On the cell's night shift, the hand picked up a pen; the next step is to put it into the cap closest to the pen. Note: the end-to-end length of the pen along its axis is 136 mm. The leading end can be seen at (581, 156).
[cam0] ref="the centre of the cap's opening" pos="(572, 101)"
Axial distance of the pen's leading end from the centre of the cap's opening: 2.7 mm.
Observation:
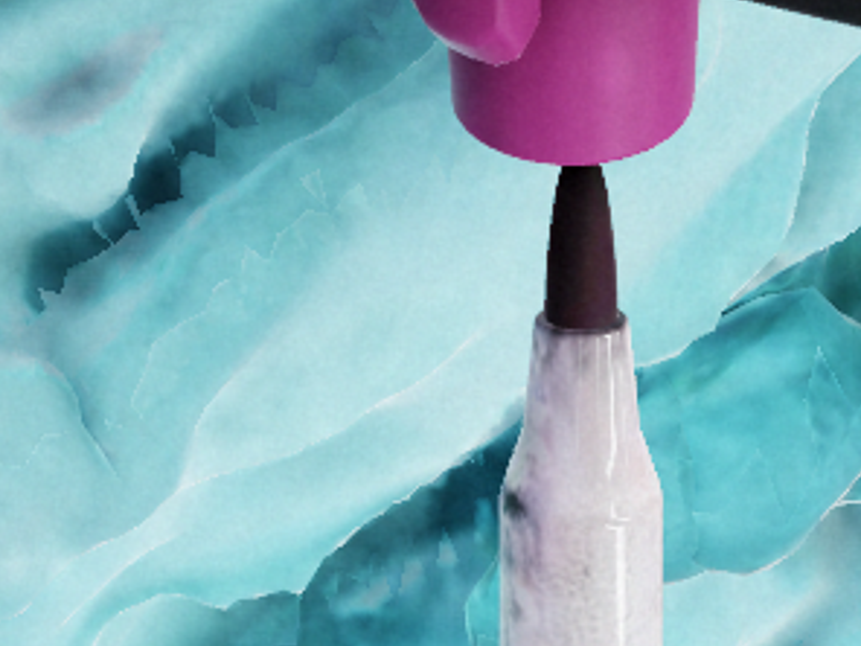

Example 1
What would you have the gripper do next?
Swing the pen's rear end 15.7° farther from the camera, pivoting on its leading end. Then guide it straight in.
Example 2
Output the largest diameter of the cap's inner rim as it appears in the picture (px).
204
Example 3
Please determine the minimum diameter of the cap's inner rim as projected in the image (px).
110
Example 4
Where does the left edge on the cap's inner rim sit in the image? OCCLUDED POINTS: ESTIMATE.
(469, 102)
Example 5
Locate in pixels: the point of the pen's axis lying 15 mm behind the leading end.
(580, 468)
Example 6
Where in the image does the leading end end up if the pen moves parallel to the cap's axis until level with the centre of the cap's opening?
(581, 102)
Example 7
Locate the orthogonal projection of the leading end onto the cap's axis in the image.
(573, 156)
